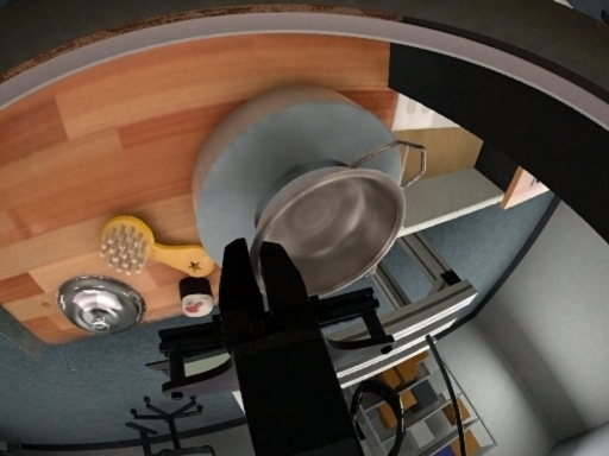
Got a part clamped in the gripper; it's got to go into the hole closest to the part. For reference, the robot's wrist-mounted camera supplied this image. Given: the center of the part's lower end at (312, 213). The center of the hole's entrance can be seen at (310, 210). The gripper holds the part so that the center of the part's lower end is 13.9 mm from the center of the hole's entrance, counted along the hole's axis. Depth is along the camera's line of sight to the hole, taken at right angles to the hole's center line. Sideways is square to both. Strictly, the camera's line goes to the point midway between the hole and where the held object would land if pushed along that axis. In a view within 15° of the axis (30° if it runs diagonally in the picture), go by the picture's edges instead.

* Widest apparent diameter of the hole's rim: 115 px
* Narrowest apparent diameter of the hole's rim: 81 px
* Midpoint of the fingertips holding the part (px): (253, 254)
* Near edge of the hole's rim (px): (285, 171)
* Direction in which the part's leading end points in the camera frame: [-0.39, -0.64, 0.66]
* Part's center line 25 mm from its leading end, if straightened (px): (330, 241)
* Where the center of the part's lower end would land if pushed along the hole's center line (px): (303, 200)
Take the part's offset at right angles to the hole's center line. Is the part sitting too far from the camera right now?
No
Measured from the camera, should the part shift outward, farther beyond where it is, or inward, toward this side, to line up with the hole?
Outward
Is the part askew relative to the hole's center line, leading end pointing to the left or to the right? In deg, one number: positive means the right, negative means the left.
-1
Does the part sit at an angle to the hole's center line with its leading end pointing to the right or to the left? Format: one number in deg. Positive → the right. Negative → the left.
-1
